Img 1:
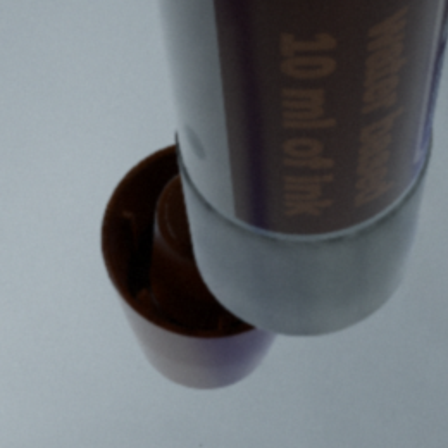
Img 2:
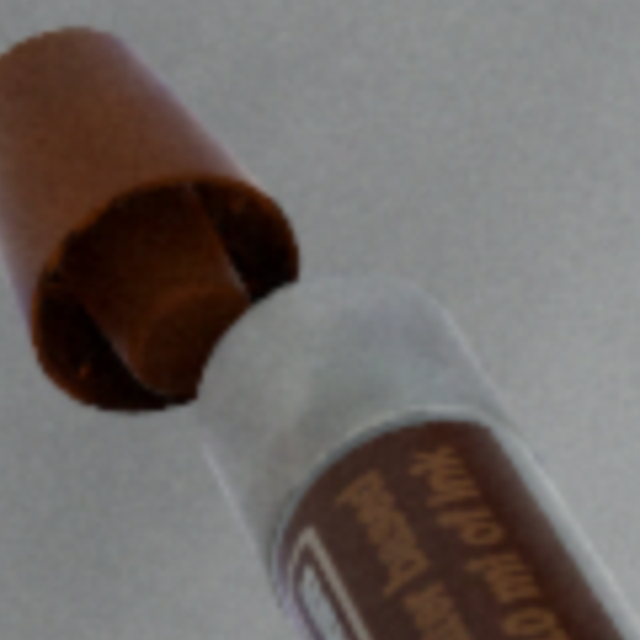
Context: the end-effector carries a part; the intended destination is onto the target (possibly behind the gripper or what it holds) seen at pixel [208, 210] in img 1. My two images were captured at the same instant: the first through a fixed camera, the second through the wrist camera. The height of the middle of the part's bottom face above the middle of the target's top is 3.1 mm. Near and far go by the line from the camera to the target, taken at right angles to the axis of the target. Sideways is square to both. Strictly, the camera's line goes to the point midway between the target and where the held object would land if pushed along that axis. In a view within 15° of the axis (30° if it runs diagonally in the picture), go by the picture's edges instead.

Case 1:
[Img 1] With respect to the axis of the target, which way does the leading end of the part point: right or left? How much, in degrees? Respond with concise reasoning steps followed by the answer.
Leading end at (303, 236)
20 mm back along its center line: (303, 97)
If it were straight, that would be at (327, 117)
The difference has a component of 25.6 px left
At about 15.08 px/mm, that's 25.6 / 15.08 = 1.7 mm
Its rear end leans asin(1.7 / 20) = 5° that way, so its leading end points right
Final answer: 5° right
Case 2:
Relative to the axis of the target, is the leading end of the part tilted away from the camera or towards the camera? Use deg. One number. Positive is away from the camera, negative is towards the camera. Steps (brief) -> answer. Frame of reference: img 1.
If it were straight, the part would be seen about 23° from end-on
It's seen about 27° from end-on
Its rear end leans 27 - 23 = 4° away from the camera, so its leading end points towards the camera
Final answer: -4
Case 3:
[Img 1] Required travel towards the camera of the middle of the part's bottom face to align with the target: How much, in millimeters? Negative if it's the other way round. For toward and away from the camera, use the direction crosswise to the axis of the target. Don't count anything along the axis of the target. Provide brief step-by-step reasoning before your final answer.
Img 1: leading end at (303, 236), target at (208, 210)
Img 2: leading end at (328, 387), target at (197, 346)
Let g be the gap along the axis, d the offset away from img 1's camera, and s the offset to the right in img 1
s ≈ 8.0 mm
In img 1 it looks -1.8 mm out along the axis: 0.41 g + 0.91 d - 0.08 s = -1.8
In img 2 it looks 6.6 mm out along the axis: 0.67 g - 0.66 d + 0.35 s = 6.6
Solving: g = 3.1 mm, d = -2.7 mm
Final answer: -2.7
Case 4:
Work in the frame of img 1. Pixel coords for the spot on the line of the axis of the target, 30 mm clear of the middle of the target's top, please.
(213, 8)
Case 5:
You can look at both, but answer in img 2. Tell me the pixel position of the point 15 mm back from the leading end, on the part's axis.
(404, 522)
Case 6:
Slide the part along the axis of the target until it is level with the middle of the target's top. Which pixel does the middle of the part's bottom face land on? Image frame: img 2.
(310, 359)
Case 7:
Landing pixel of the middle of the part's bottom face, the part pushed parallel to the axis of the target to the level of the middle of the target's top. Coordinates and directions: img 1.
(300, 251)
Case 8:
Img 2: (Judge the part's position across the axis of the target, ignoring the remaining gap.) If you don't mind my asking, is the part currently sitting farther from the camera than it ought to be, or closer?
farther
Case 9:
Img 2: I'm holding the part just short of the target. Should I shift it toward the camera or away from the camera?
I should shift it toward the camera.
